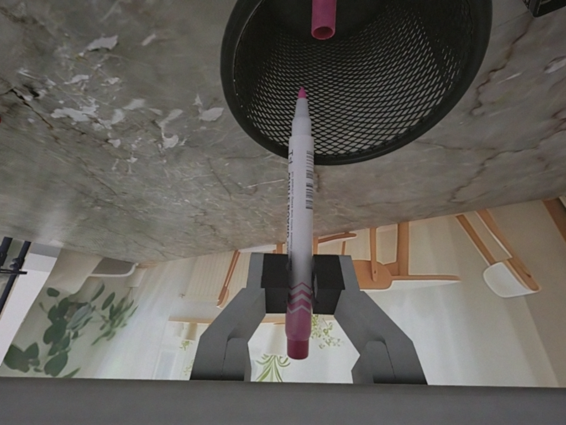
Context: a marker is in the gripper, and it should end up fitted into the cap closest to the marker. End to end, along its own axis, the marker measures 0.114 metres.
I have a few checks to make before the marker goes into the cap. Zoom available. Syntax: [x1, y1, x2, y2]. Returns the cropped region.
[150, 0, 390, 240]
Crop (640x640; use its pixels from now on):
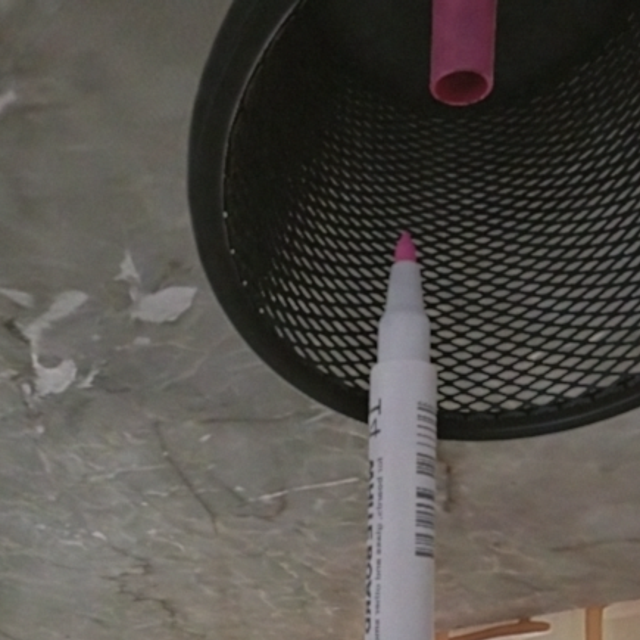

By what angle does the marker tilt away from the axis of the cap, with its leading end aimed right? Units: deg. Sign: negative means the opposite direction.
-1.4

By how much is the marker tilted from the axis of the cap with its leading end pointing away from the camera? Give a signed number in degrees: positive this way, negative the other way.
11.4

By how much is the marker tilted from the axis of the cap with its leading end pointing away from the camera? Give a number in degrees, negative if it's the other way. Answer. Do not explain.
11.4

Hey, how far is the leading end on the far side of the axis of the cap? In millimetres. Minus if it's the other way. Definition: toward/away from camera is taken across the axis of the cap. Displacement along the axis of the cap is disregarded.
-8

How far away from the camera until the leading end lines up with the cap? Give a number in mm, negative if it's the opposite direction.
8

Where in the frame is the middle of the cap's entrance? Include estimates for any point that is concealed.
(461, 87)

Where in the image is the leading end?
(405, 233)

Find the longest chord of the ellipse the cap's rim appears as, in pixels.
54

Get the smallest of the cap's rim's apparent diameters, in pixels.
32

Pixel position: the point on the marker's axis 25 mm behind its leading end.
(403, 376)

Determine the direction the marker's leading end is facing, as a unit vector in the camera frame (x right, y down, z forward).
[0.02, -0.99, 0.11]

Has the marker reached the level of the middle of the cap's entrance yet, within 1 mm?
No

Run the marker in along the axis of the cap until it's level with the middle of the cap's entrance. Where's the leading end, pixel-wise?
(412, 59)

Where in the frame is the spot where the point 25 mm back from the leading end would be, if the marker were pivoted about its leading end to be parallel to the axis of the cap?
(400, 384)
